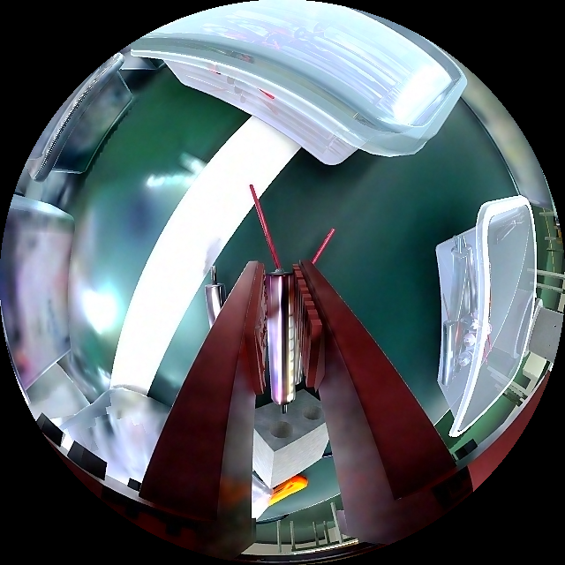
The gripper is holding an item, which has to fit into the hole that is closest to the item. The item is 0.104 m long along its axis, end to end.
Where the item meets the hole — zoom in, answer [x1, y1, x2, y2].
[200, 330, 330, 460]
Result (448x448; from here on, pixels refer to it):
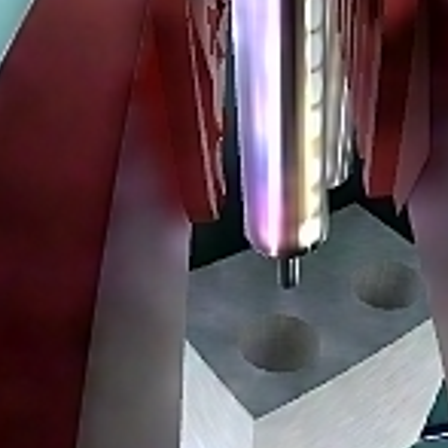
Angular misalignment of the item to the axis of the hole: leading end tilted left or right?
Right
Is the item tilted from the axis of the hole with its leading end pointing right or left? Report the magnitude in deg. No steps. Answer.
6.1 degrees right
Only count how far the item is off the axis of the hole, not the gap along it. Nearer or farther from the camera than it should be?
farther
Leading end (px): [288, 283]
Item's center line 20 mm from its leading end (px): [284, 183]
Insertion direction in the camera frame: [-0.07, 0.99, 0.15]
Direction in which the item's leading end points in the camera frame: [0.03, 0.99, 0.14]
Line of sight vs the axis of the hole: 38.3 degrees
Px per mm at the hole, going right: 6.5
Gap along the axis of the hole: 12 mm
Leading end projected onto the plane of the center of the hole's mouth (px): [282, 331]
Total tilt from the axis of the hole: 6.1 degrees
